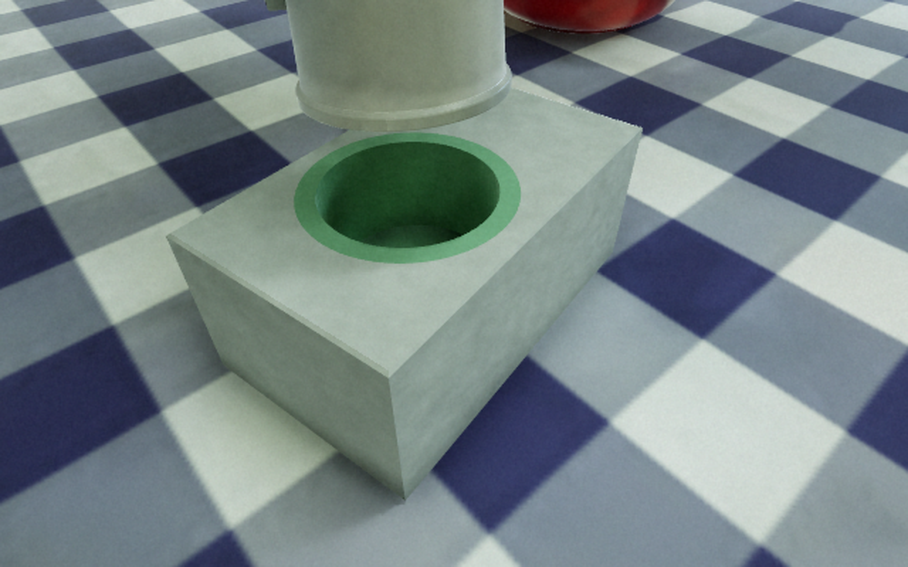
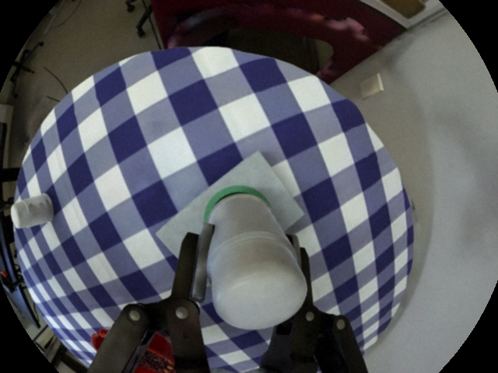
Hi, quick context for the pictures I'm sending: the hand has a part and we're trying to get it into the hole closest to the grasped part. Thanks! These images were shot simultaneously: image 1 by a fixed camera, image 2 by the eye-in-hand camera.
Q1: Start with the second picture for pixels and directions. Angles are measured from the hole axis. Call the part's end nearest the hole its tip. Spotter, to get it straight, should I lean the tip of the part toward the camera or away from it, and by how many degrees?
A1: Away from the camera, 6°
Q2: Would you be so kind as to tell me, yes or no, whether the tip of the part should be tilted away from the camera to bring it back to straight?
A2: Yes
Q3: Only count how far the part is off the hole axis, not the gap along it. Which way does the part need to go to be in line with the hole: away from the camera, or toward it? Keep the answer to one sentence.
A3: It needs to go away from the camera.
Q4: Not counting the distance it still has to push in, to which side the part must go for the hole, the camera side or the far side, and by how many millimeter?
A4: To the far side, 3 mm.
